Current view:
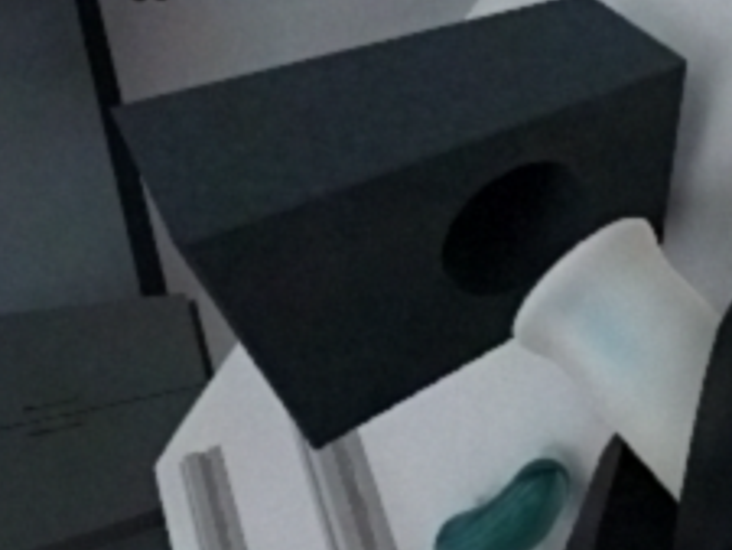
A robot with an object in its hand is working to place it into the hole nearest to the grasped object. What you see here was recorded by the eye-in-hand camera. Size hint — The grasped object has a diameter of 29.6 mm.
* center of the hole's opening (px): (520, 231)
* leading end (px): (582, 279)
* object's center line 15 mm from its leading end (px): (641, 342)
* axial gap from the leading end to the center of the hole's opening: 23.5 mm
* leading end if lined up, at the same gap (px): (590, 306)
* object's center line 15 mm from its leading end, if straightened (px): (637, 337)
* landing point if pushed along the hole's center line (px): (509, 202)
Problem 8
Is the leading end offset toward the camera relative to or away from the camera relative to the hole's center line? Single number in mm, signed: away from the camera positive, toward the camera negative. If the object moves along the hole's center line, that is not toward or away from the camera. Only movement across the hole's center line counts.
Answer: -8.9
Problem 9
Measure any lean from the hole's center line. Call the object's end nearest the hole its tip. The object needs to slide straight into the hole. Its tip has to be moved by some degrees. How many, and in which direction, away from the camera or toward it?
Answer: 13 degrees, away from the camera.
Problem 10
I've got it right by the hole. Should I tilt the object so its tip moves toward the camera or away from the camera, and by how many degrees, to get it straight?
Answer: Tip away from the camera, 13°
